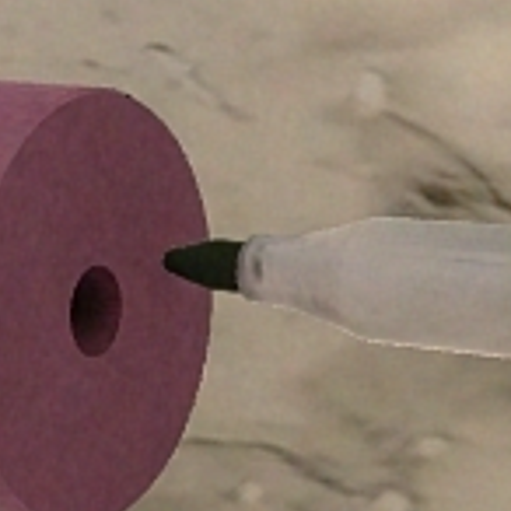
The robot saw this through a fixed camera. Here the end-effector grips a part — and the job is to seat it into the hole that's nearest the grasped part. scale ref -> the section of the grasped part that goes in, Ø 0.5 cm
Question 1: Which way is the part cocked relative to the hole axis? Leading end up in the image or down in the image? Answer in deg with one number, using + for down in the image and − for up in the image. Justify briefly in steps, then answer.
Leading end at (164, 260)
20 mm back along its center line: (428, 284)
If it were straight, that would be at (429, 284)
The difference has a component of 0.4 px up in the image
At about 15.72 px/mm, that's 0.4 / 15.72 = 0.0 mm
Its tail end leans asin(0.0 / 20) = 0° that way
So: 0
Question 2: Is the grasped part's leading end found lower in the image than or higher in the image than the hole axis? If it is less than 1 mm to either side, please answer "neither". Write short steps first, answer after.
Leading end at (164, 260), hole at (96, 311)
Gap along the axis ≈ 6.2 mm
Pushed straight in, it lands at (86, 252)
Its miss has a component of 57.2 px up in the image
Scale that way ≈ 15.0 px/mm
Offset = 57.2 / 15.0 = 3.8 mm
So: higher
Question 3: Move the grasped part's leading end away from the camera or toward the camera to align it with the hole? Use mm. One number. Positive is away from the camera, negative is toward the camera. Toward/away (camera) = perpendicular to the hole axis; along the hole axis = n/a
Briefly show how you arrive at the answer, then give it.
Leading end at (164, 260), hole at (96, 311)
Gap along the axis ≈ 6.2 mm
Pushed straight in, it lands at (86, 252)
Its miss has a component of 15.0 px toward the camera
Scale that way ≈ 8.33 px/mm
Offset = 15.0 / 8.33 = 1.8 mm
So: 1.8
